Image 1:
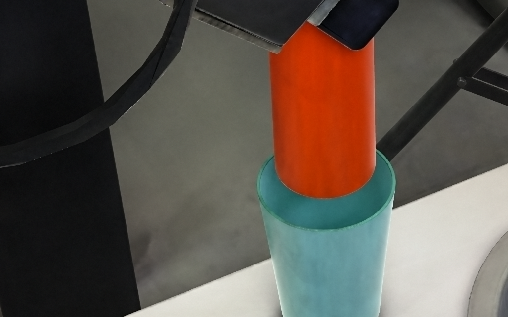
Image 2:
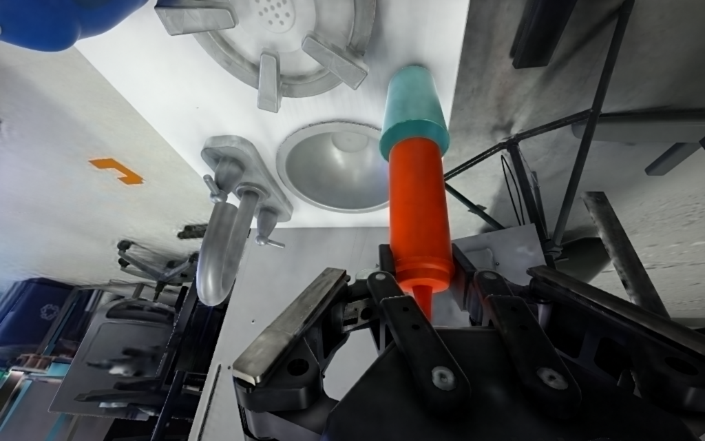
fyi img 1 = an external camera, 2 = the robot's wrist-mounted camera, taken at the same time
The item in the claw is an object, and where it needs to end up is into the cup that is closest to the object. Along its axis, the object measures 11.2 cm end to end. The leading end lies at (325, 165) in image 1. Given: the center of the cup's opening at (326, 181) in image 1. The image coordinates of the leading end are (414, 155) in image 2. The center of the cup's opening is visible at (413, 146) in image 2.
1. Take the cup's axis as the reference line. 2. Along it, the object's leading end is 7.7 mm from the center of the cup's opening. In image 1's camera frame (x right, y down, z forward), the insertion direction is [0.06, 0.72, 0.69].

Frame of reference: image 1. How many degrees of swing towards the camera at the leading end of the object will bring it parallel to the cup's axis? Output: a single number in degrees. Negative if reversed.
-1

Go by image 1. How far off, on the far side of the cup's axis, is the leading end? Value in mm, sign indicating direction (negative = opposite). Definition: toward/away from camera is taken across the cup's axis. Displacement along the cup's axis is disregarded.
0
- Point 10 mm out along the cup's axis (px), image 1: (325, 161)
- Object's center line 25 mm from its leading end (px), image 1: (323, 111)
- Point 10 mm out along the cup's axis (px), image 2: (414, 157)
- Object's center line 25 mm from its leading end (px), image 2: (416, 184)
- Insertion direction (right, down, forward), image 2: [0.08, -0.86, 0.50]
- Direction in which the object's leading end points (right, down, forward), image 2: [0.06, -0.87, 0.49]
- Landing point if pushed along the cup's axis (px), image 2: (414, 146)
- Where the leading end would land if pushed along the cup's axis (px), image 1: (325, 181)

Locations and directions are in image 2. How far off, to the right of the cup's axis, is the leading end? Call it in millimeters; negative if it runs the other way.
0

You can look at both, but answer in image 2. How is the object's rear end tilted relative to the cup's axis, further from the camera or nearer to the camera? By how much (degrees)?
0°
